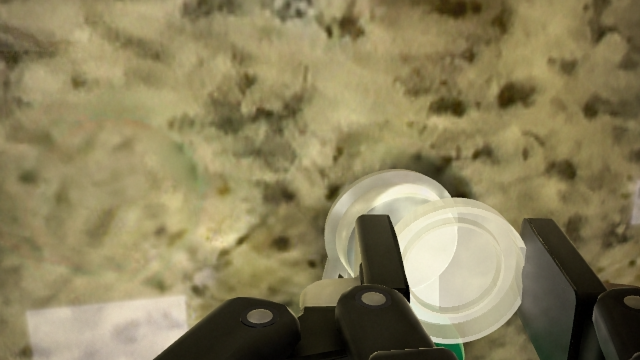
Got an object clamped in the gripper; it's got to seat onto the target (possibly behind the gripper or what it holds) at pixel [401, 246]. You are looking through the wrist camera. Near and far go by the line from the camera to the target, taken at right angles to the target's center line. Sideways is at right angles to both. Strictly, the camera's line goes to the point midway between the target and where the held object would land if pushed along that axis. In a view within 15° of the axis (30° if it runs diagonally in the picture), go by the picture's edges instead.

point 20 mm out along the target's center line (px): (431, 289)
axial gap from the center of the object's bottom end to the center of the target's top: 6 mm
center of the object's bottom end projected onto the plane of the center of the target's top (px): (440, 251)
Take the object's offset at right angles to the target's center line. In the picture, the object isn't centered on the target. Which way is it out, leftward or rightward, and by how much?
Rightward, 6 mm
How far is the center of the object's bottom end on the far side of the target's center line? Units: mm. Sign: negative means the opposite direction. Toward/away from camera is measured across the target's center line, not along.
7
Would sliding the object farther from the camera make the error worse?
Yes
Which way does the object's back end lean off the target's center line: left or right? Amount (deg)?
left, 7°
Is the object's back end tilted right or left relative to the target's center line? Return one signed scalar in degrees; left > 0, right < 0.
7
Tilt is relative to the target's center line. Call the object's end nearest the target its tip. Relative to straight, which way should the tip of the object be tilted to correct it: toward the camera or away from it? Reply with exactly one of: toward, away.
toward
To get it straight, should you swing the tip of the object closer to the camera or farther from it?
closer
